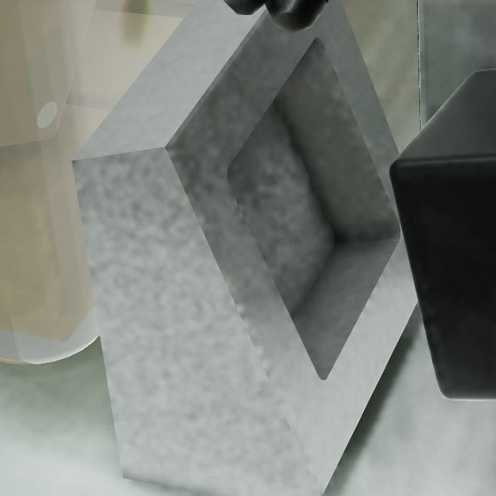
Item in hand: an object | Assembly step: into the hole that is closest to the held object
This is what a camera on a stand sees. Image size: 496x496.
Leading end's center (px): (453, 231)
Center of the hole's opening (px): (320, 206)
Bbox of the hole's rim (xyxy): [224, 27, 402, 392]
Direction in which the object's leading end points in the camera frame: [-0.89, 0.04, 0.45]
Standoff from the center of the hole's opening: 35.7 mm
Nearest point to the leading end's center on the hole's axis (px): (435, 191)
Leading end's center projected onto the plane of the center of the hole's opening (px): (339, 244)

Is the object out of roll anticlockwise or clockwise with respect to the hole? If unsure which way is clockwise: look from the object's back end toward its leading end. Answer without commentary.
Clockwise

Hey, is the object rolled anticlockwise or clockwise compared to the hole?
Clockwise

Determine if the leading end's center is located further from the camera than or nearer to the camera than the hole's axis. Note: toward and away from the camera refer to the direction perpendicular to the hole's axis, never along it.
Further

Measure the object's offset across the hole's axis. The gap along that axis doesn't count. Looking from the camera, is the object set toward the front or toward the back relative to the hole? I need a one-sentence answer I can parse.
It is set toward the back.

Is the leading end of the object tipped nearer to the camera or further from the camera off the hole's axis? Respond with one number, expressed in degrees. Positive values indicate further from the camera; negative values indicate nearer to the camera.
-3

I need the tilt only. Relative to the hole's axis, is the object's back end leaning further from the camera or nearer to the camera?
Further

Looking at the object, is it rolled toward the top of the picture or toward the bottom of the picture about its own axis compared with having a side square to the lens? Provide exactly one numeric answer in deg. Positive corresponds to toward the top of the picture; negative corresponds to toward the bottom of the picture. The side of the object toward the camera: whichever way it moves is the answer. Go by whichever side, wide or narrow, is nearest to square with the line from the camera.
-23

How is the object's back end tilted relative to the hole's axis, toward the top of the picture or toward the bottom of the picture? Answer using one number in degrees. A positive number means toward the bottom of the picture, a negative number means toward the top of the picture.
4
